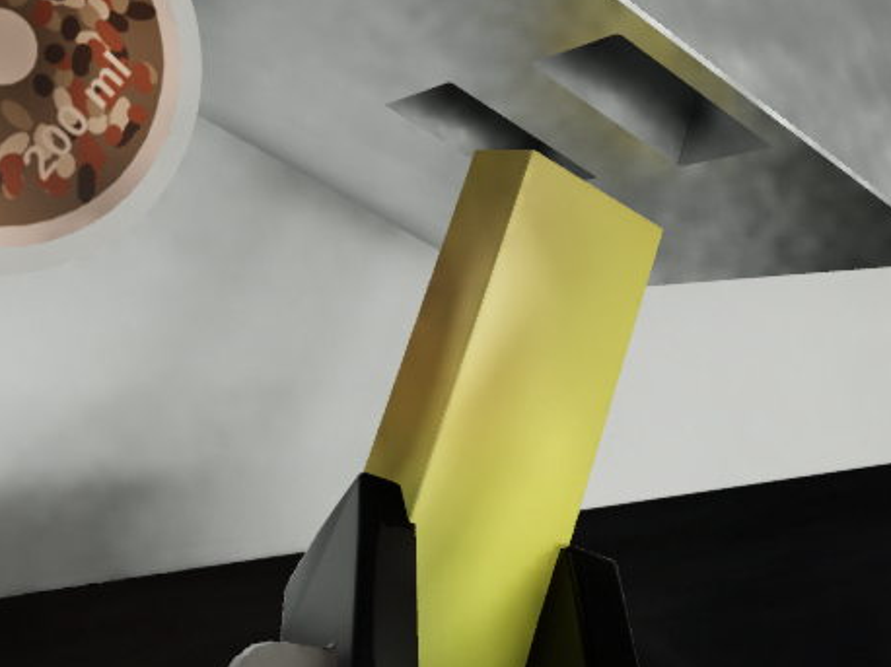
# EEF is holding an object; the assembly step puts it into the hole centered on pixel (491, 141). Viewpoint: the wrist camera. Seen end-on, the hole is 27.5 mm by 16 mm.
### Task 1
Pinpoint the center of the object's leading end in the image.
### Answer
[571, 185]
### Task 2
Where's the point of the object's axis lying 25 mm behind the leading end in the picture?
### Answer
[511, 366]
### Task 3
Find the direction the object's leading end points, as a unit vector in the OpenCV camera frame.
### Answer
[0.32, -0.91, 0.26]
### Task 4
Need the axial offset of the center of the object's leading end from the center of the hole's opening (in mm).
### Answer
4.6 mm
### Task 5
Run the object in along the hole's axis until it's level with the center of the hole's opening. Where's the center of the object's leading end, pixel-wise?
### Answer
[580, 154]
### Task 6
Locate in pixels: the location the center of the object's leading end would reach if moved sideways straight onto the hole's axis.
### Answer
[481, 171]
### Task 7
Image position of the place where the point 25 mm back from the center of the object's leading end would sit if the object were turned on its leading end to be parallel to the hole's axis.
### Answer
[517, 364]
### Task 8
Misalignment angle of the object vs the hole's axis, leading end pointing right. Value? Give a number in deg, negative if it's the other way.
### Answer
1
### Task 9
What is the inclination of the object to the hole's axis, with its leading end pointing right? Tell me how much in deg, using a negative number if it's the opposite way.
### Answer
1
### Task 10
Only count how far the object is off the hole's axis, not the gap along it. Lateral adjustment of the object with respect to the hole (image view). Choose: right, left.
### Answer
Left
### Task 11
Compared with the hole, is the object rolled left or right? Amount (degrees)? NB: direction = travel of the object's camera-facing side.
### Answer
right, 2°
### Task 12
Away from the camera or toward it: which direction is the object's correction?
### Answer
Away from the camera.
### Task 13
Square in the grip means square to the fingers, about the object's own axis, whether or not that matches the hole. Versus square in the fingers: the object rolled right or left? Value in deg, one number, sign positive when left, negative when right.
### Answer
-17
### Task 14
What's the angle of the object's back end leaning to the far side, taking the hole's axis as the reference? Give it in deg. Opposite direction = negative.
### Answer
5
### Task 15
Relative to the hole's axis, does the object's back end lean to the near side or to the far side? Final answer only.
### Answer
far side
